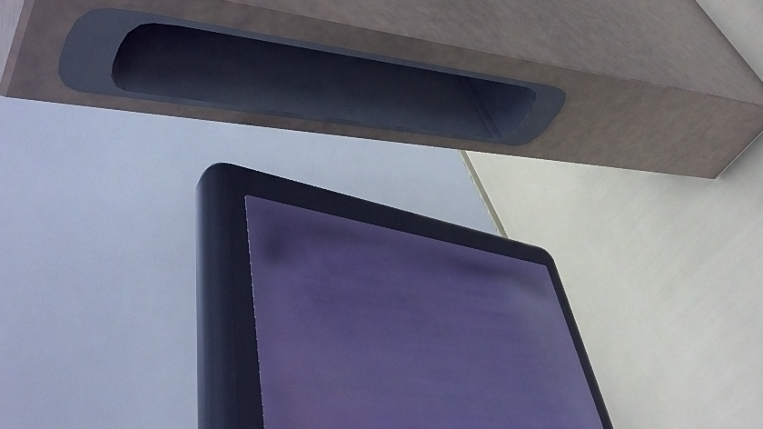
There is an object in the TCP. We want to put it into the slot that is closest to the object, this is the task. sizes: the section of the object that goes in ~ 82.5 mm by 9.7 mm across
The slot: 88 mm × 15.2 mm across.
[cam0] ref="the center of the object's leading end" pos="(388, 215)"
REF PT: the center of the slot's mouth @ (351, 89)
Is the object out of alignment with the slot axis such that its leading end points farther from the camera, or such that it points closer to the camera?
farther
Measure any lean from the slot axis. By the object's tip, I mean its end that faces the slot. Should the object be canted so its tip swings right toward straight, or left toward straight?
Left
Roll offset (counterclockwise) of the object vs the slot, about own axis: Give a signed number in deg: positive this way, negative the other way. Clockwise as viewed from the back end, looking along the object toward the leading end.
-2
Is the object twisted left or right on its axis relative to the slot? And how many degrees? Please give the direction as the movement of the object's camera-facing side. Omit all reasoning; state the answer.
2 deg right
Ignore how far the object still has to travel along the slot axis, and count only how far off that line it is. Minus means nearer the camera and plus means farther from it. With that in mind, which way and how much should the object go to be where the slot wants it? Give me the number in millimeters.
-30 mm
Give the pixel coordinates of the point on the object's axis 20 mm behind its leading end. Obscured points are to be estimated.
(404, 292)
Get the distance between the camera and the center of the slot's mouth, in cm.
17.3 cm
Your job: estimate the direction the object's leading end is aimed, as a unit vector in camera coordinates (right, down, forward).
[-0.17, -0.72, 0.68]
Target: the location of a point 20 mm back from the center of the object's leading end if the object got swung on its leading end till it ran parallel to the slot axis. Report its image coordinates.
(421, 294)
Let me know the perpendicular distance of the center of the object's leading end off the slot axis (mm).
30
